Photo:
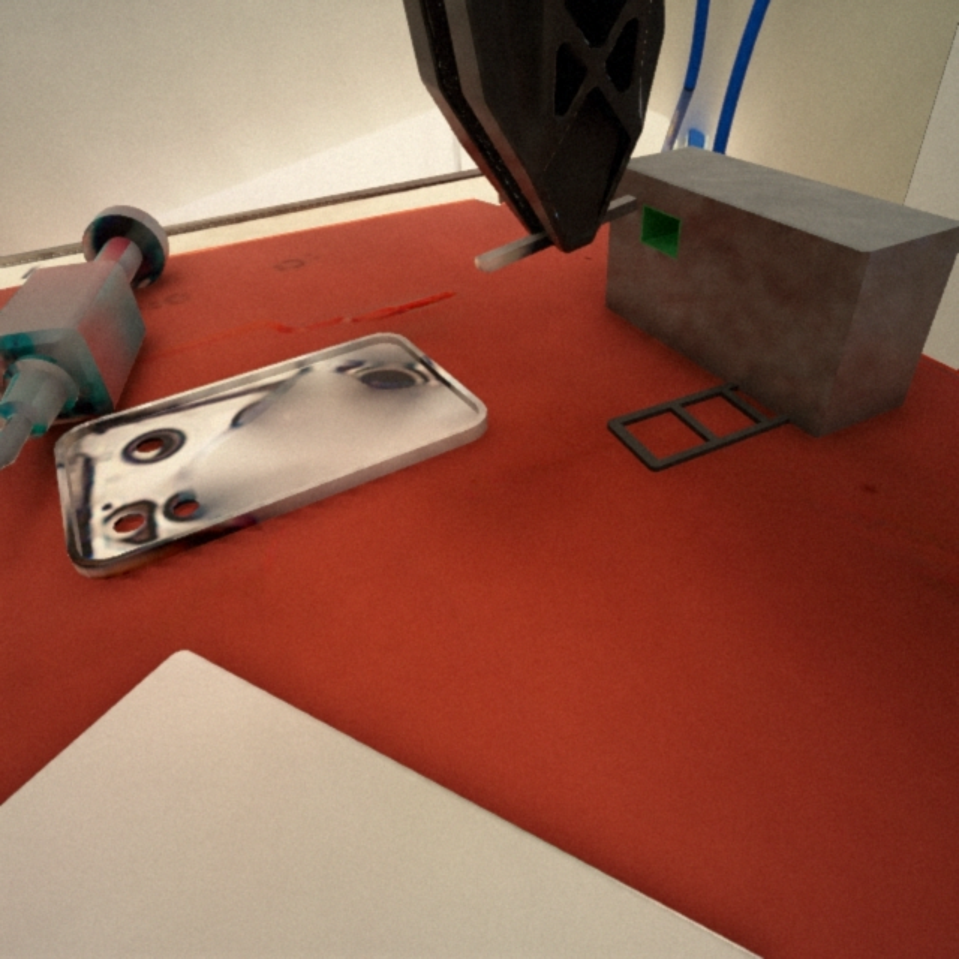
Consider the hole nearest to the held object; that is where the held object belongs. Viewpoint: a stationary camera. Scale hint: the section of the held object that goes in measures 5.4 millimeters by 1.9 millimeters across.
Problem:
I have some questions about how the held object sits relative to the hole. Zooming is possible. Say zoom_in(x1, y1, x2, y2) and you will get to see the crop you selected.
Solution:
zoom_in(460, 70, 710, 320)
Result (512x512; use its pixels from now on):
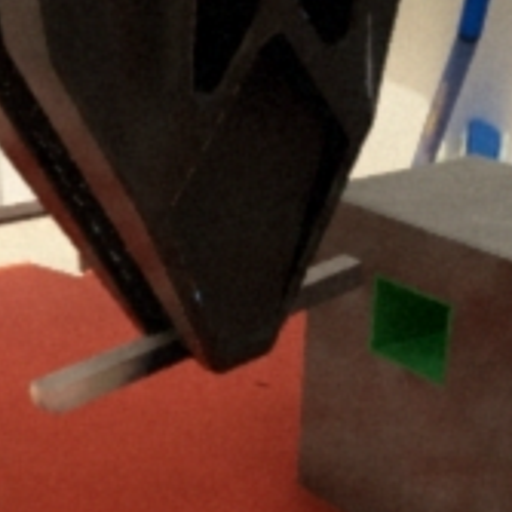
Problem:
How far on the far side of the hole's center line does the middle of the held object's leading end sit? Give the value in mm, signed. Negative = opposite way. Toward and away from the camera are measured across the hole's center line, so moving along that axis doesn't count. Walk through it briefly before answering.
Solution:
Leading end at (360, 266), hole at (408, 329)
Gap along the axis ≈ 2.5 mm
Pushed straight in, it lands at (384, 260)
Its miss has a component of 14.8 px to the far side
Scale that way ≈ 7.22 px/mm
Offset = 14.8 / 7.22 = 2.0 mm
So: +2.0
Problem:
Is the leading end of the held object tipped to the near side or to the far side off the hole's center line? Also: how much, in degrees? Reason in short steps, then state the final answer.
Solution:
If it were straight, the held object would be seen about 55° from end-on
It's seen about 59° from end-on
Its rear end leans 59 - 55 = 4° to the far side, so its leading end points to the near side
So: 4° to the near side
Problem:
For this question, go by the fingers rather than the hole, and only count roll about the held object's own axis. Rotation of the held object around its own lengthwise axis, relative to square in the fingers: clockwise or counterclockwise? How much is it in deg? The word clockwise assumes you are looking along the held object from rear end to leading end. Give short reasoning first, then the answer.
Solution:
Across its leading end, its midline runs from (358, 254) to (363, 277)
Square in the fingers, that would run from (360, 255) to (361, 276)
So it's rolled about 14° counterclockwise
So: 14° counterclockwise
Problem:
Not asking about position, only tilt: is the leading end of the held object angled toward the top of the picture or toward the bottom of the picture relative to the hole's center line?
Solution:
Up
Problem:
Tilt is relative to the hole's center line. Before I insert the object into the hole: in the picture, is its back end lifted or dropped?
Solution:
Dropped
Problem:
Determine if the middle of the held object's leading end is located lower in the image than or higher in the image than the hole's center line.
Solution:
Higher
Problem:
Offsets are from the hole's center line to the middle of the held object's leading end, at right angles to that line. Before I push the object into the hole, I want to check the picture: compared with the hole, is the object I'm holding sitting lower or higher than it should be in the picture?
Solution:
higher
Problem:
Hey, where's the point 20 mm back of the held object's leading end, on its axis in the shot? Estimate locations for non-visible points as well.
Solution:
(157, 349)
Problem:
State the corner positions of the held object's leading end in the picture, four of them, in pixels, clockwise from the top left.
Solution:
(344, 254), (374, 255), (378, 278), (348, 276)
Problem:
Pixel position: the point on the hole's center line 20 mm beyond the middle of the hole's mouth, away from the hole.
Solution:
(207, 377)
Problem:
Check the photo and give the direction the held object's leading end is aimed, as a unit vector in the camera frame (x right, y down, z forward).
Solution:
[0.88, -0.42, 0.20]
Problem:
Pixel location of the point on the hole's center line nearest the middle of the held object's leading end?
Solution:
(385, 334)
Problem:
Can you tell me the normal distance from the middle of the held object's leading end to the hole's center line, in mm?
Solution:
6.2
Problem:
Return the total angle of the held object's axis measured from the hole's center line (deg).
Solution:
9
